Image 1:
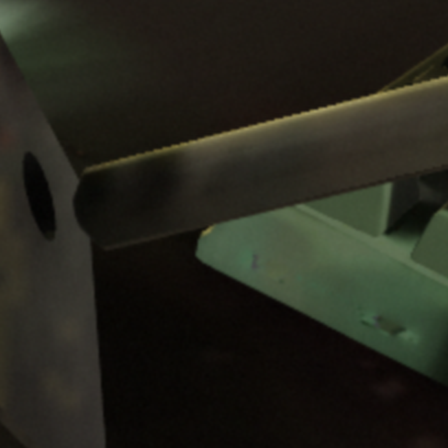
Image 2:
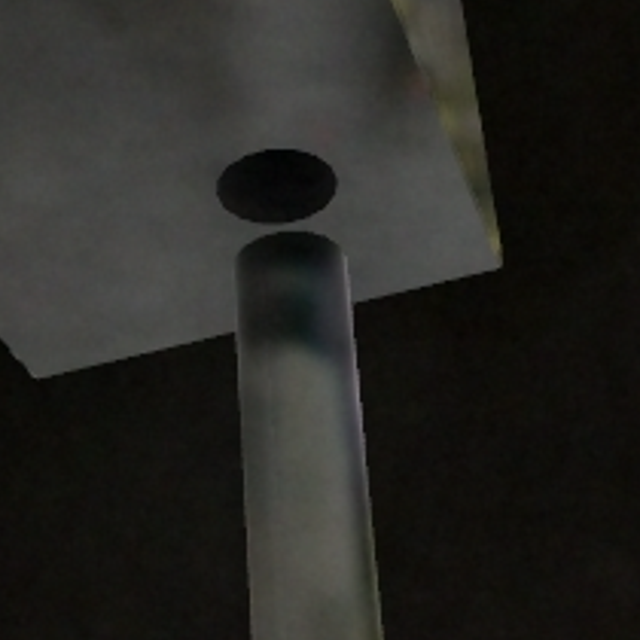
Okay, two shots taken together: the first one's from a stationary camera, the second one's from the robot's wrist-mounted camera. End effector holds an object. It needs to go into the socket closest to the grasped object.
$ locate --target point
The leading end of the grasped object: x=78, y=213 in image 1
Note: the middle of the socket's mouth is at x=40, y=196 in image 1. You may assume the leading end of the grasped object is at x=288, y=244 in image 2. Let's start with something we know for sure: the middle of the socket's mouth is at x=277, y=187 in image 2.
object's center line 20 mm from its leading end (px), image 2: x=303, y=459
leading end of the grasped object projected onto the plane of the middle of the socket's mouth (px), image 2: x=285, y=214
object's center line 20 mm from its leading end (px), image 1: x=258, y=169
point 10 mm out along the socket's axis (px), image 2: x=285, y=289
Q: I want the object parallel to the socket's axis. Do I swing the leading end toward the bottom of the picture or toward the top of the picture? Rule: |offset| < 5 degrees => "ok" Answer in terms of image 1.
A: ok
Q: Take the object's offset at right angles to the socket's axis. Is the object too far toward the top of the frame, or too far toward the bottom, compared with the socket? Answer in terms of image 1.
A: Too far toward the bottom
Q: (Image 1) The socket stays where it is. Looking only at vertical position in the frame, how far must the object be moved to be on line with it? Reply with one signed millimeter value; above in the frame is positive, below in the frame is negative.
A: +2.8 mm
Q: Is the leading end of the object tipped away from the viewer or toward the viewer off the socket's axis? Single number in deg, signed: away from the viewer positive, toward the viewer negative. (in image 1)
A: 0
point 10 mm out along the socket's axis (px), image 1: x=130, y=174
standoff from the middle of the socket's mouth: 0.0031 m
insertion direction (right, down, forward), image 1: [-0.96, 0.22, 0.14]
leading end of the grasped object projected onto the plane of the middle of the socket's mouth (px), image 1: x=52, y=220
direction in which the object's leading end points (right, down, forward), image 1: [-0.96, 0.22, 0.15]
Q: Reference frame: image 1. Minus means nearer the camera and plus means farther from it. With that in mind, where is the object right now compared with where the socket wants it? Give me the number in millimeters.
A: +2.5 mm
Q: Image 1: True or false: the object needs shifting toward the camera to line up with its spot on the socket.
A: True
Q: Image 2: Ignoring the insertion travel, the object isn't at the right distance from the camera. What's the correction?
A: Bring it closer to the camera.
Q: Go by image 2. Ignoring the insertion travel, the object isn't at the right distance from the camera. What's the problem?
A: It's too far from the camera.
